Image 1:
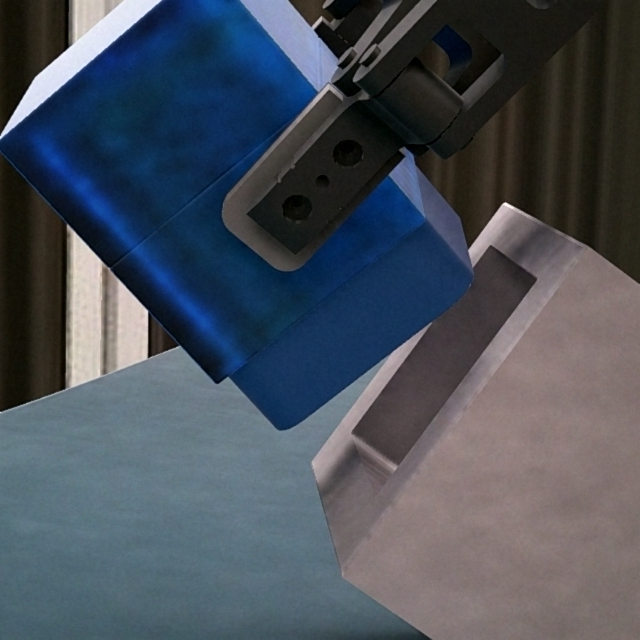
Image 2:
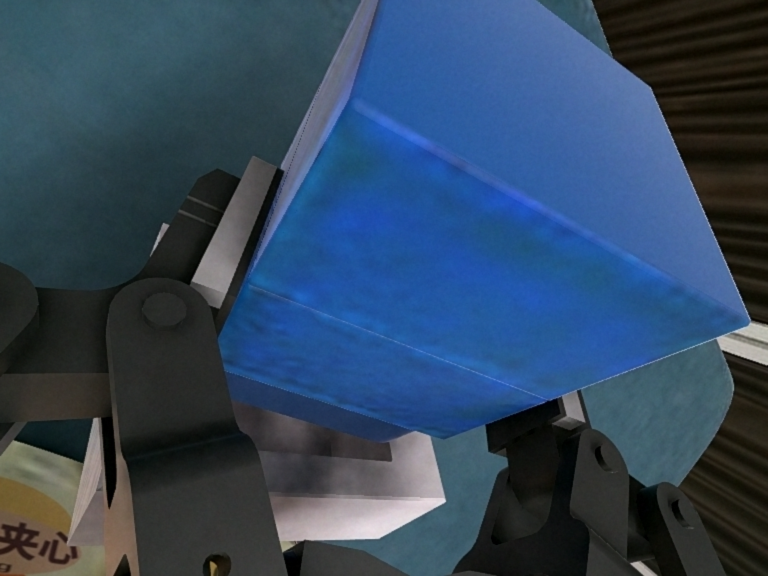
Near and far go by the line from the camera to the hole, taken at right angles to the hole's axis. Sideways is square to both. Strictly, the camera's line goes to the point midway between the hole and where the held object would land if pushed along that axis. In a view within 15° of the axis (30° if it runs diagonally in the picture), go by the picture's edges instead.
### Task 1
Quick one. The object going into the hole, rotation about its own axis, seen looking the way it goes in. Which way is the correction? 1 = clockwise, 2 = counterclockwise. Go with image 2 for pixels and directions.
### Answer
2
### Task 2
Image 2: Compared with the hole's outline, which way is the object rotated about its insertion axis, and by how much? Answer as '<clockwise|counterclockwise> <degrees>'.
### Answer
clockwise 11
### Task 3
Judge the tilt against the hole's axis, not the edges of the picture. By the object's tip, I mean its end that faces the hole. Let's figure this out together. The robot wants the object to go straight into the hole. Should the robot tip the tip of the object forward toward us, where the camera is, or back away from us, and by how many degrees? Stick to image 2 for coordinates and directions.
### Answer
Forward toward us, 14 degrees.
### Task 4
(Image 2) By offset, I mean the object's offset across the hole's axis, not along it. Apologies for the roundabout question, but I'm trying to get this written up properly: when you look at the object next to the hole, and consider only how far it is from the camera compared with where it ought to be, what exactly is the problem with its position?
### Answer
It's too far from the camera
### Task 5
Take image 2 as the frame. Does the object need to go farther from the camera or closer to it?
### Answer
Closer to the camera, by 1.1 mm.
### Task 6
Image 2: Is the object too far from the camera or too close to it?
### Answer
Too far from the camera, by 1.1 mm.
